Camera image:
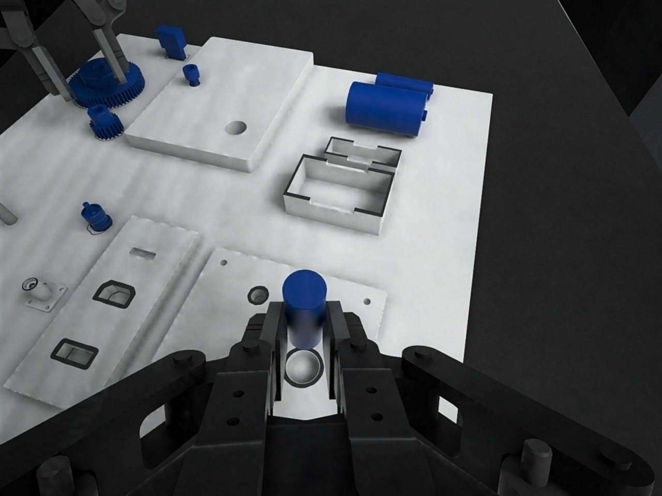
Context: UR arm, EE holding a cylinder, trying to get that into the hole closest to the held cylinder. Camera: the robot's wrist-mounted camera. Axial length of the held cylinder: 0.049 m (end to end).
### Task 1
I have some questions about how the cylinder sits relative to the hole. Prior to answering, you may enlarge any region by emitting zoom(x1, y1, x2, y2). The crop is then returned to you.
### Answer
zoom(200, 260, 380, 440)
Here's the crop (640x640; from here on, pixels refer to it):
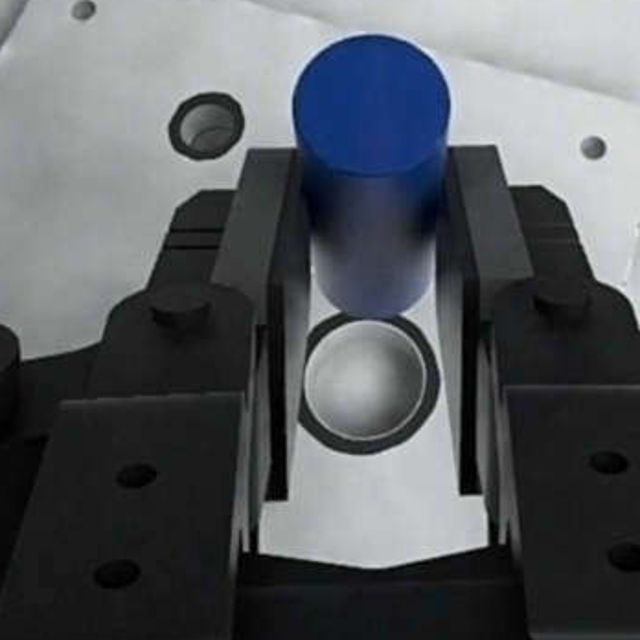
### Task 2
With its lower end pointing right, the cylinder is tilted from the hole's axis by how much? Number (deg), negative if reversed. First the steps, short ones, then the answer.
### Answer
Lower end at (374, 260)
30 mm back along its center line: (372, 174)
If it were straight, that would be at (357, 162)
The difference has a component of 12.8 px right
At about 8.89 px/mm, that's 12.8 / 8.89 = 1.4 mm
Its top leans asin(1.4 / 30) = 3° that way, so its lower end points left
=> -3
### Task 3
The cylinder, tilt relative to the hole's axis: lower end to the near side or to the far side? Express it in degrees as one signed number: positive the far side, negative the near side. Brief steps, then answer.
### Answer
If it were straight, the cylinder would be seen about 22° from end-on
It's seen about 19° from end-on
Its top leans 22 - 19 = 3° to the near side, so its lower end points to the far side
=> 3
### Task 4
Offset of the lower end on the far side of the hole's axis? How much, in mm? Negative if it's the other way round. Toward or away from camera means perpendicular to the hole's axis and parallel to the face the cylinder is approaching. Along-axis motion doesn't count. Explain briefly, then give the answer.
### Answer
Lower end at (374, 260), hole at (365, 378)
Gap along the axis ≈ 27.0 mm
Pushed straight in, it lands at (385, 328)
Its miss has a component of 44.0 px to the far side
Scale that way ≈ 6.69 px/mm
Offset = 44.0 / 6.69 = 6.6 mm
=> 6.6
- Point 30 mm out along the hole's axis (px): (348, 307)
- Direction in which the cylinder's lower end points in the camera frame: [-0.05, 0.52, 0.85]
